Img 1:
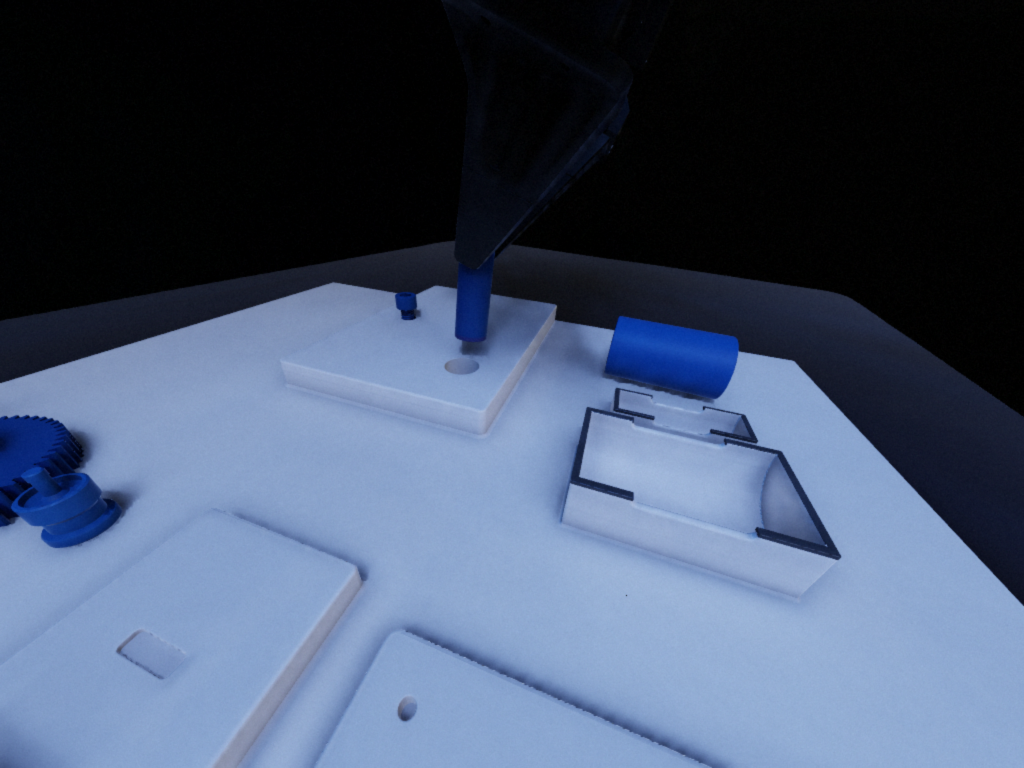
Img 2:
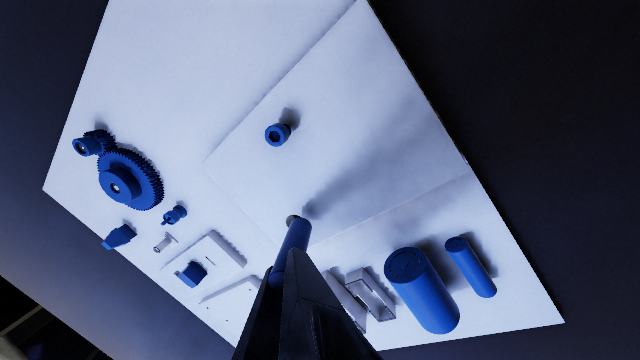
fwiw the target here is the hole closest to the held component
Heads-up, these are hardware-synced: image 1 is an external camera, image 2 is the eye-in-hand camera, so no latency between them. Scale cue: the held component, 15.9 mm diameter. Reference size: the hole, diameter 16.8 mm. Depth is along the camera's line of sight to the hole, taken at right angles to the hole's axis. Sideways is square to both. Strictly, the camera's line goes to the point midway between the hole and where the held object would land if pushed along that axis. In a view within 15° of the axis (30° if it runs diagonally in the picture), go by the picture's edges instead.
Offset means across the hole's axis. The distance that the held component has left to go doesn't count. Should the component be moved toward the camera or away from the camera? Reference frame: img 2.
away from the camera
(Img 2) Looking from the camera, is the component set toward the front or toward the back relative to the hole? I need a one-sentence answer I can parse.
It is set toward the front.
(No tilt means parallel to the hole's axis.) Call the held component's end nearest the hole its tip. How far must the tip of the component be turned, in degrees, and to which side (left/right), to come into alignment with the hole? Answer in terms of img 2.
5 degrees, right
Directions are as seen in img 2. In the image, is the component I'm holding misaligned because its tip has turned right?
No
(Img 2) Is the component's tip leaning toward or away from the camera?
It's leaning away from the camera.
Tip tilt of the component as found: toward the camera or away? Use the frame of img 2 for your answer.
As found, the tip is tilted 7° away from the camera.
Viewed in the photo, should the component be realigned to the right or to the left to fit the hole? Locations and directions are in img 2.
Left
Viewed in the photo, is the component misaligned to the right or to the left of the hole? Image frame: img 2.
Right
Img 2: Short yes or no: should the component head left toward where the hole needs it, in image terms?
Yes
